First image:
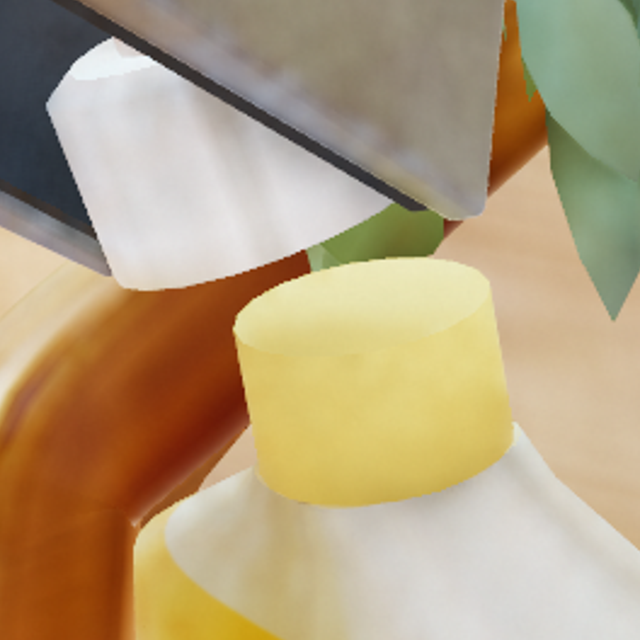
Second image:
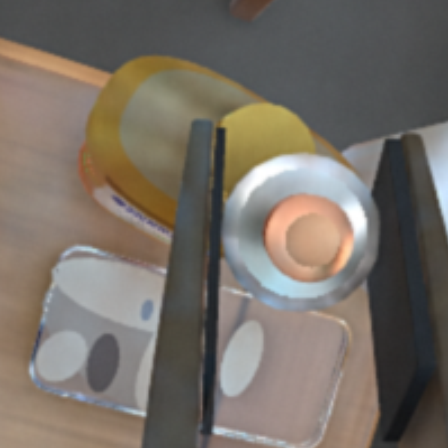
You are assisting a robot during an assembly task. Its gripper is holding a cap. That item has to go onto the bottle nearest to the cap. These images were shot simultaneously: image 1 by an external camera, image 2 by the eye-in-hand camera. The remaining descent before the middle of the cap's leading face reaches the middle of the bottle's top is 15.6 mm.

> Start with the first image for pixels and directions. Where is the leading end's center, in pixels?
(273, 215)
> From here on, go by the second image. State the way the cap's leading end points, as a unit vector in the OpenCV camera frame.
[-0.09, -0.09, 0.99]
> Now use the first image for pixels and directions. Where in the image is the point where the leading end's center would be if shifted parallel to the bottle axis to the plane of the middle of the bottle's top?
(302, 374)
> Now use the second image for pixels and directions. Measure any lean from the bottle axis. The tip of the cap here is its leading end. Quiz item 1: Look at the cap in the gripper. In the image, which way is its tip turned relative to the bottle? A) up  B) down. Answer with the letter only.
A
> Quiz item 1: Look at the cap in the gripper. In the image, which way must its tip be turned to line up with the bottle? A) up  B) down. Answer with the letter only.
B
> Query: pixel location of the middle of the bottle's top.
(264, 156)
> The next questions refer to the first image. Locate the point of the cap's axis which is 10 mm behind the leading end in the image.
(234, 115)
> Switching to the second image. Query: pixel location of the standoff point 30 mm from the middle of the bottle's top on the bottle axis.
(301, 146)
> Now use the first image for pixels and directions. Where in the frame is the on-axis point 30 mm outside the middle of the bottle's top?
(308, 9)
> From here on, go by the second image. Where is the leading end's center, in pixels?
(294, 228)
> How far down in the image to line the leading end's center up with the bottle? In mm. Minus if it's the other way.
-16
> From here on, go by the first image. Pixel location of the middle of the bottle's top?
(361, 305)
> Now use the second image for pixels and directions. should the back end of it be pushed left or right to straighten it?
right
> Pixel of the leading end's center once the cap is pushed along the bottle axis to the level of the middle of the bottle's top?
(275, 226)
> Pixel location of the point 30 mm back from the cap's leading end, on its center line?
(308, 238)
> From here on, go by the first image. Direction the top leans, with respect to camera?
Away from the camera.
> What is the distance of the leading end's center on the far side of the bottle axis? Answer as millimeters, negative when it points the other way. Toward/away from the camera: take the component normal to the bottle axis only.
-15
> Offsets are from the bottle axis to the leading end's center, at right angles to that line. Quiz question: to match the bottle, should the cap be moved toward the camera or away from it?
Away from it
